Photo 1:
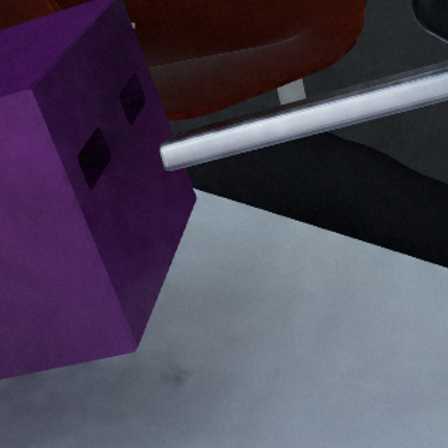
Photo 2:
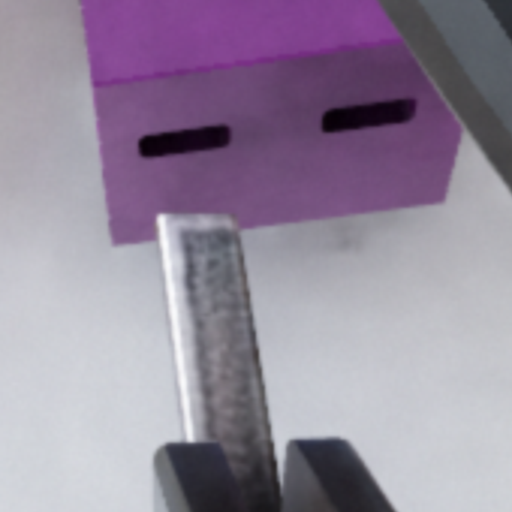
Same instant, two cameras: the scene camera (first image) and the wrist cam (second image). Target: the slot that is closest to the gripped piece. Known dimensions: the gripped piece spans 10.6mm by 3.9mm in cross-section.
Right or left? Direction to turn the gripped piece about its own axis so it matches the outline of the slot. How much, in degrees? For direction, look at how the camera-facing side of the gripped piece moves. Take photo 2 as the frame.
12.6 deg left
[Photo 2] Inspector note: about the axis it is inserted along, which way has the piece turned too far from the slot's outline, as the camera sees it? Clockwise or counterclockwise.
clockwise
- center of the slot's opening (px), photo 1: [94, 157]
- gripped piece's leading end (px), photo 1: [170, 152]
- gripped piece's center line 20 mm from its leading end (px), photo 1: [310, 115]
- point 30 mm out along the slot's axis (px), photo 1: [300, 101]
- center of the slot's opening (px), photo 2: [184, 141]
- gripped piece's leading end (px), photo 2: [194, 217]
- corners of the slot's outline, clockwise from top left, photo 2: [138, 136], [230, 123], [230, 146], [139, 159]
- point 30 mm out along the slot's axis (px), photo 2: [215, 340]
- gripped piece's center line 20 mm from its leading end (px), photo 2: [214, 353]
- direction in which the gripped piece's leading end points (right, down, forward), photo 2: [-0.04, -0.89, 0.45]
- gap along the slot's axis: 0.0107 m
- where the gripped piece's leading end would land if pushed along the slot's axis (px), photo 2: [184, 150]
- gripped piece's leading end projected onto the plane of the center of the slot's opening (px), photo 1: [100, 170]
